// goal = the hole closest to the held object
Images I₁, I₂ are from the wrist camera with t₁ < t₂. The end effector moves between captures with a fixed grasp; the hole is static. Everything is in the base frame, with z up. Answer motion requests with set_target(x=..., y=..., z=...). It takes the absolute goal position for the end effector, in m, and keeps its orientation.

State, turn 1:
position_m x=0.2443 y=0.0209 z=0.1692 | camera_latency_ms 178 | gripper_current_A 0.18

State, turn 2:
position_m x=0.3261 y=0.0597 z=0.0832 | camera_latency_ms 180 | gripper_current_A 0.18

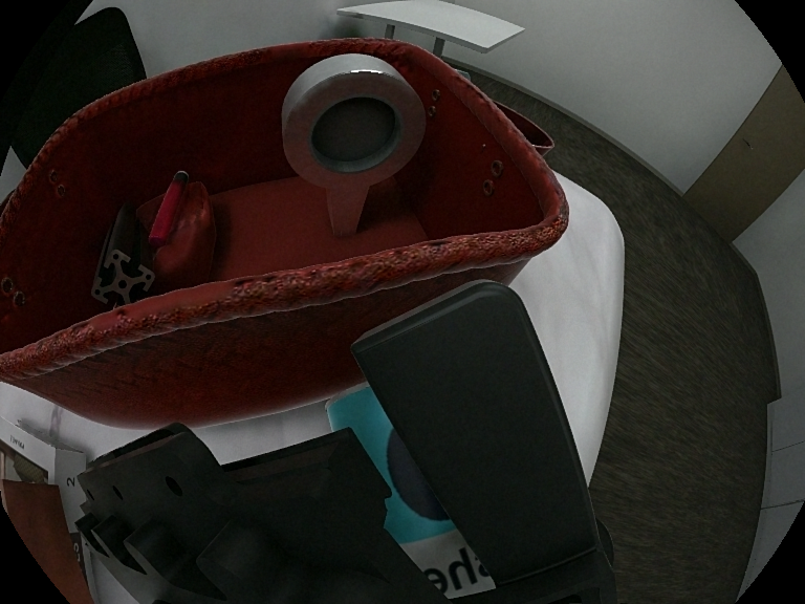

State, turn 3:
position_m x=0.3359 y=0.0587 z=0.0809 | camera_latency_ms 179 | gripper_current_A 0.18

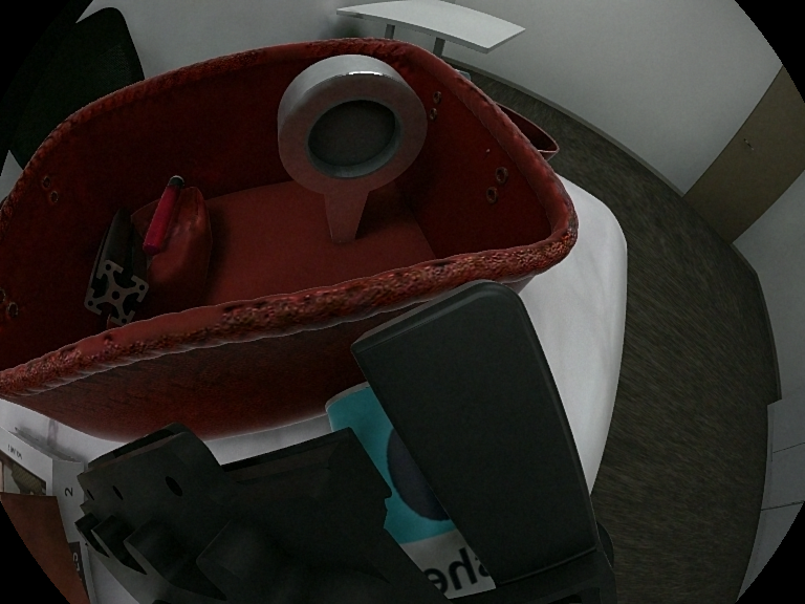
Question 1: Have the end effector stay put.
set_target(x=0.3359, y=0.0587, z=0.0809)
